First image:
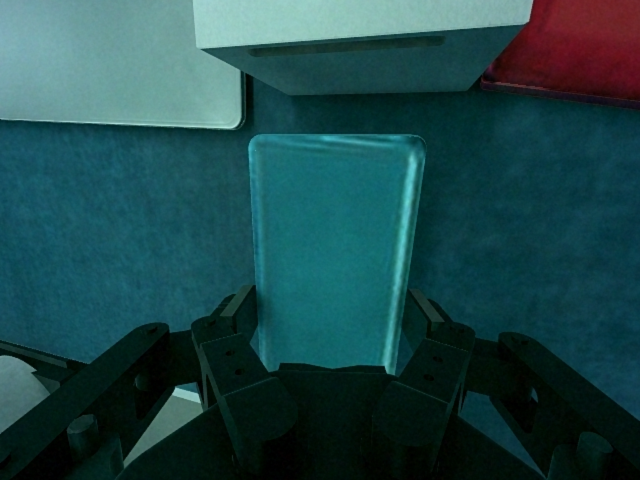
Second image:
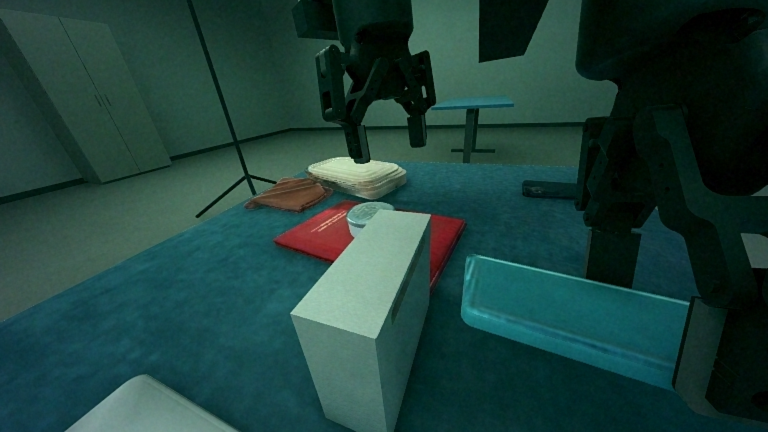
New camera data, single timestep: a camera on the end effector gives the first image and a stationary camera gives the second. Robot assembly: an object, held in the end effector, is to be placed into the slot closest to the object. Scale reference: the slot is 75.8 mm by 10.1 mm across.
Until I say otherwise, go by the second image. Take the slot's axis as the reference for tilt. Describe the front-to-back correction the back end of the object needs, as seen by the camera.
Leaning toward the camera
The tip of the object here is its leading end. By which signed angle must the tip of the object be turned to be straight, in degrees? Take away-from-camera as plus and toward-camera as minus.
+4°
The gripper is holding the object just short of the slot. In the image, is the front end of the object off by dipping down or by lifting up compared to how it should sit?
up
